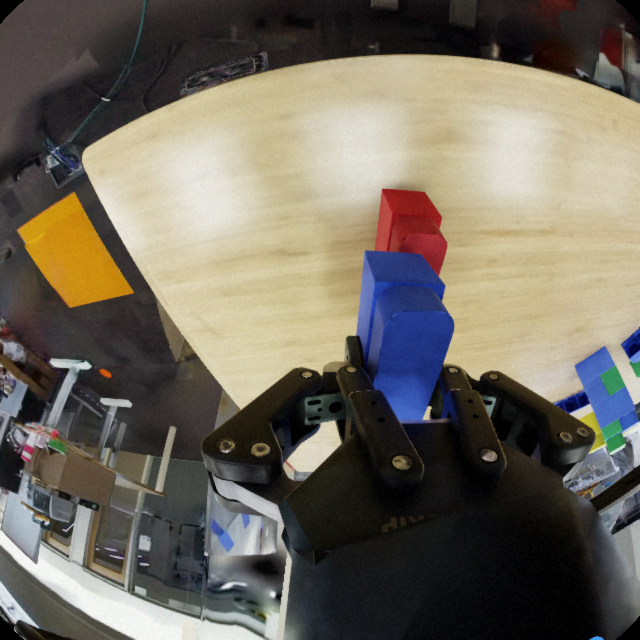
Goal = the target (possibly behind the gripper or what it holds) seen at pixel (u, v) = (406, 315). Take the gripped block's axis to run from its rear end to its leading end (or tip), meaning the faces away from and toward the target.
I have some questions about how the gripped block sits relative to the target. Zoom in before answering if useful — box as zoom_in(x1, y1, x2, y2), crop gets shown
zoom_in(230, 110, 540, 420)
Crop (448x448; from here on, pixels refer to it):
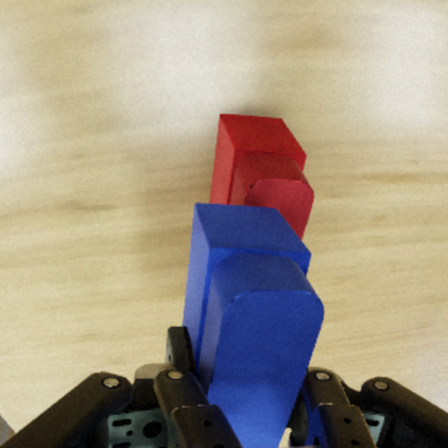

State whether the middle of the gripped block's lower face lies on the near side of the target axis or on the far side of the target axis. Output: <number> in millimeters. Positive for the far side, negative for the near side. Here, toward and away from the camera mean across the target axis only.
1.9

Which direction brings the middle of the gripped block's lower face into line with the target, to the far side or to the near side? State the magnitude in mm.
near side, 1.9 mm
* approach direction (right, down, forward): [0.01, -0.73, 0.68]
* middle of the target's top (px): x=254, y=297
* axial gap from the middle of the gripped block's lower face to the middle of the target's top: 21.0 mm
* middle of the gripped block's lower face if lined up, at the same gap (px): x=263, y=333
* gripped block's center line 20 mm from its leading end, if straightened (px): x=220, y=384
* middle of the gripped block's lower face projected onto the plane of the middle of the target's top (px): x=210, y=309

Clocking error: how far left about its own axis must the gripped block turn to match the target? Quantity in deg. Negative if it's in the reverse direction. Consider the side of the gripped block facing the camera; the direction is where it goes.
1
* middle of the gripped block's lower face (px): x=215, y=345
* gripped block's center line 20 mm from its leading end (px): x=222, y=376

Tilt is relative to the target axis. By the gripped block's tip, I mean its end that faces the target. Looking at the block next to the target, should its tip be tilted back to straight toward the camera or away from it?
Its tip should be tilted back toward the camera.

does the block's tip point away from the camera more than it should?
yes
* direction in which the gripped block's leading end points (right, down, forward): [0.02, -0.53, 0.85]
